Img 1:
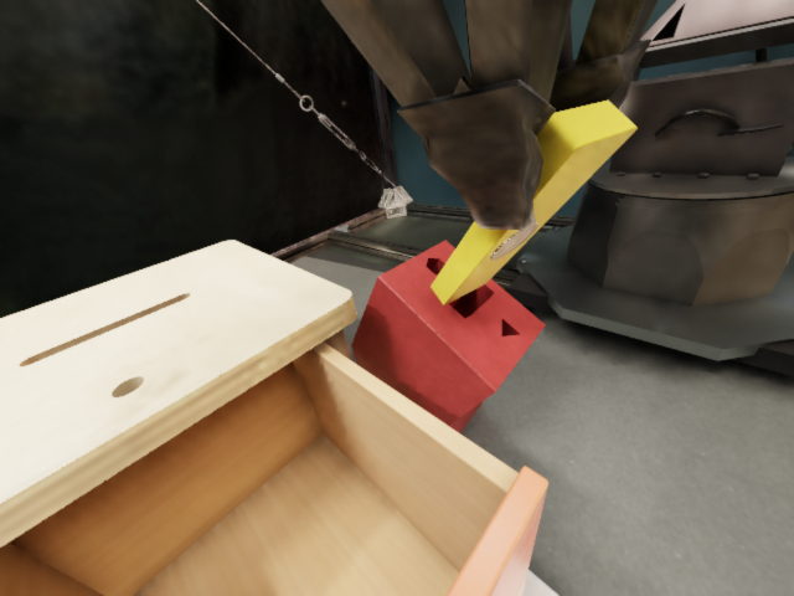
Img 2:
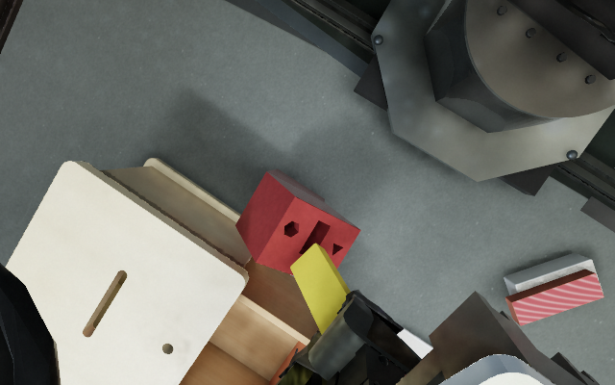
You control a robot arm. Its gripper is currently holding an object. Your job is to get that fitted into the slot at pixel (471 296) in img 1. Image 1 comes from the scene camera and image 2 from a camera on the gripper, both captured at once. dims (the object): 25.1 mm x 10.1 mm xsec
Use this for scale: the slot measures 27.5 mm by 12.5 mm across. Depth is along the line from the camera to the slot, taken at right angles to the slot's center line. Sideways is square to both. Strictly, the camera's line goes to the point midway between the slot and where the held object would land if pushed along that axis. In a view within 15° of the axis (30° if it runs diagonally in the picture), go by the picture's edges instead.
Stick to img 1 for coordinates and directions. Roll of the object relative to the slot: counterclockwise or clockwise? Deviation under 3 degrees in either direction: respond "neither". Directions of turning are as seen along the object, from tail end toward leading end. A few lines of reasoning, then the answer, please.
Across its leading end, its midline runs from (451, 277) to (464, 295)
Matched to the slot, that would run from (450, 278) to (466, 294)
So it's rolled about 10° clockwise
Answer: Clockwise
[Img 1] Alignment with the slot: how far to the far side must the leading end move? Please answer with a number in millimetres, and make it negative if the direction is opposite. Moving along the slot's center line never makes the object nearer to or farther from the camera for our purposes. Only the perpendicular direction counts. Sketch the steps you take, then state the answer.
Img 1: leading end at (458, 286), slot at (471, 296)
Img 2: leading end at (306, 257), slot at (315, 239)
Let g be the gap along the axis, d the offset away from img 1's camera, and s the offset to the right in img 1
s ≈ -7.4 mm
In img 1 it looks 0.3 mm out along the axis: 0.77 g + 0.64 d + 0.02 s = 0.3
In img 2 it looks -12.5 mm across the axis (right is positive): 0.89 d + 0.46 s = -12.5
Solving: g = 9.1 mm, d = -10.2 mm
Answer: 10.2
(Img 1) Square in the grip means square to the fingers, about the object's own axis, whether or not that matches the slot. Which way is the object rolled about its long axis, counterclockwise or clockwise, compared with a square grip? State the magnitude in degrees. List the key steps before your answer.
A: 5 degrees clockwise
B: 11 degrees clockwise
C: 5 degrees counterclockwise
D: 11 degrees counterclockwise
Across its leading end, its midline runs from (451, 277) to (464, 295)
Square in the fingers, that would run from (450, 278) to (466, 294)
So it's rolled about 11° clockwise
Answer: B
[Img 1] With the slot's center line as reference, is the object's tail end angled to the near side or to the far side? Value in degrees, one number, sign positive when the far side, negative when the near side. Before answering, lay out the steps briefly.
If it were straight, the object would be seen about 50° from end-on
It's seen about 38° from end-on
Its tail end leans 50 - 38 = 12° to the near side, so its leading end points to the far side
Answer: -12
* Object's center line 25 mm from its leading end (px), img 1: (486, 252)
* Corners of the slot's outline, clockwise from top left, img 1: (444, 300), (475, 276), (495, 293), (466, 319)
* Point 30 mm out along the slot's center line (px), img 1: (507, 250)
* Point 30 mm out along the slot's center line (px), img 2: (336, 260)
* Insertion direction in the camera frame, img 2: [-0.42, -0.33, 0.85]
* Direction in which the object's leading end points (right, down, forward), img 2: [-0.38, -0.53, 0.76]
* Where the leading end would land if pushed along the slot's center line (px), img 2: (301, 250)
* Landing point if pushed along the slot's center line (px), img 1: (449, 299)
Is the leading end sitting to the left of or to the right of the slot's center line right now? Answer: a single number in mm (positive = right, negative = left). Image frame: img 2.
-12.6
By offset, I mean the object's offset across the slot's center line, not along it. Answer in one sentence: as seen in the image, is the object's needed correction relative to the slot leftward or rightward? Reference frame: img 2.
Its needed correction is rightward.
